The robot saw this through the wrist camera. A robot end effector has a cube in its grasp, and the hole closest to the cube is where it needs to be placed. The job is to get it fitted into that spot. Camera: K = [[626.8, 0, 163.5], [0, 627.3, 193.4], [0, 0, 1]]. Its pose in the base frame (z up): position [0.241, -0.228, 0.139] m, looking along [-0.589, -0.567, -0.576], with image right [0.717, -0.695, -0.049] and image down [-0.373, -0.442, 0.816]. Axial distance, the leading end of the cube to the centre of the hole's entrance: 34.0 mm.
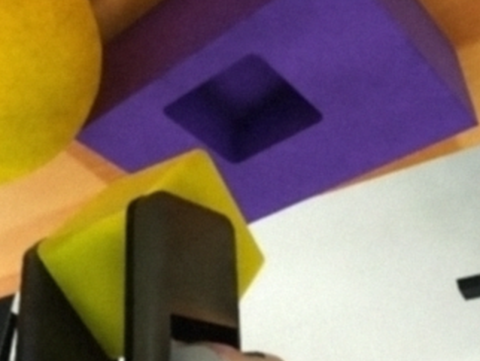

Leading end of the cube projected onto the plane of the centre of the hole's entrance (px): (190, 106)
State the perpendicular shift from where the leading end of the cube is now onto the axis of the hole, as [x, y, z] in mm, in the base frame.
[8.1, -10.9, 0.0]
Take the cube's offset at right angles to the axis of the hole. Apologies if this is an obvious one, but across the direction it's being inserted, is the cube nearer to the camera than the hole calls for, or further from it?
nearer
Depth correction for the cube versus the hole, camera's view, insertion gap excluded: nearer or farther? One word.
farther
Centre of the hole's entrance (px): (242, 114)
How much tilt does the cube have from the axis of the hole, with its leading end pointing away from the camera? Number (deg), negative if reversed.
23
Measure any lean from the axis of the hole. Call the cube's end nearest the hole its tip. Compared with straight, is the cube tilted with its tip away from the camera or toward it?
It's tilted with its tip away from the camera.
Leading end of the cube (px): (187, 219)
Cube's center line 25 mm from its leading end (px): (128, 285)
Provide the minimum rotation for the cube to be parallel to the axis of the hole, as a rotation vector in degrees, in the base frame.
[33, 5, 0]
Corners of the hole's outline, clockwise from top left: (159, 110), (253, 50), (326, 118), (233, 165)
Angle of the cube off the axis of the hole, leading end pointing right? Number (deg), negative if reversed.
24
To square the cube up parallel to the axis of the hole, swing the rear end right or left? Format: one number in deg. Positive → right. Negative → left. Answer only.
24
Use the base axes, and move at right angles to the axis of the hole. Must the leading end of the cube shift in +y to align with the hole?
No
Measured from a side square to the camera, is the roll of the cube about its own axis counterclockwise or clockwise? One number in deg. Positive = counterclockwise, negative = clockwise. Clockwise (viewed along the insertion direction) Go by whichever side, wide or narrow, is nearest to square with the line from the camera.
-24
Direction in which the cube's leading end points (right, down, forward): [0.48, -0.48, 0.74]
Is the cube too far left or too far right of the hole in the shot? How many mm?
Left, 13.2 mm
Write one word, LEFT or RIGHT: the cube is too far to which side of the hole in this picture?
LEFT
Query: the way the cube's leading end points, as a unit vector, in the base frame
[0.08, -0.54, -0.84]
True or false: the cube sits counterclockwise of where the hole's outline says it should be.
False.
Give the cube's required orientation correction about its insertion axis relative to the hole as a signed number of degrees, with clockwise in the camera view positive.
-4°
